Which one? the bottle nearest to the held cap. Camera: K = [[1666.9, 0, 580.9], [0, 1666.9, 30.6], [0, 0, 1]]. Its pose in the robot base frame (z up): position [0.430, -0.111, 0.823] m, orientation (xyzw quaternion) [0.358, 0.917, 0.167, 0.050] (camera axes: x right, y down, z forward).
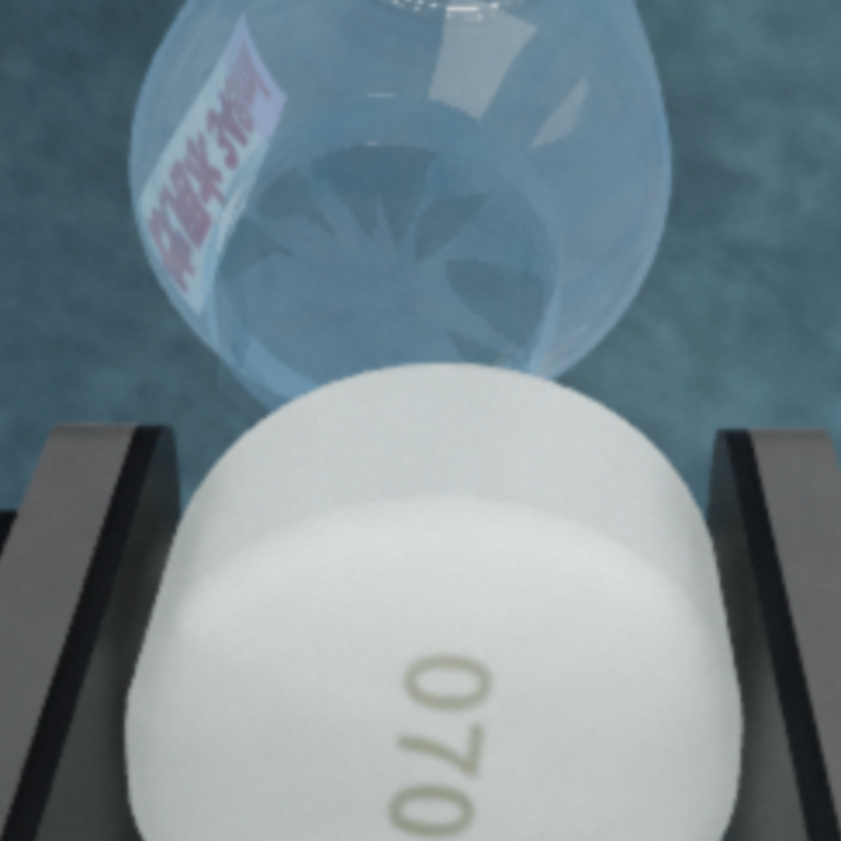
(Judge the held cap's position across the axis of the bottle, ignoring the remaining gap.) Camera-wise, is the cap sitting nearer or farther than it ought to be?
nearer
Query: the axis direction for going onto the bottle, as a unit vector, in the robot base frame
[0.00, 0.00, -1.00]
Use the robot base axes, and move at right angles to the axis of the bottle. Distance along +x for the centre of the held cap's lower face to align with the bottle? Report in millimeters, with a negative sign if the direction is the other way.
10
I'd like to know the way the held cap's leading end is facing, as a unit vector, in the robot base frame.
[0.01, -0.02, -1.00]
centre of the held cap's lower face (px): [445, 587]
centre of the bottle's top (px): [374, 337]
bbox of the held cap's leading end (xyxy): [172, 354, 713, 796]
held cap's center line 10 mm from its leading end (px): [439, 697]
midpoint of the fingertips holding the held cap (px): [443, 600]
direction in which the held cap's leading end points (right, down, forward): [-0.04, -0.35, 0.94]
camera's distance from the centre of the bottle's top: 15.5 cm
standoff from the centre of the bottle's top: 42 mm
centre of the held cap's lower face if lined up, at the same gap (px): [320, 655]
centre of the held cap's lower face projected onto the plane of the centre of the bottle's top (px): [468, 283]
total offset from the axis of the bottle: 10 mm
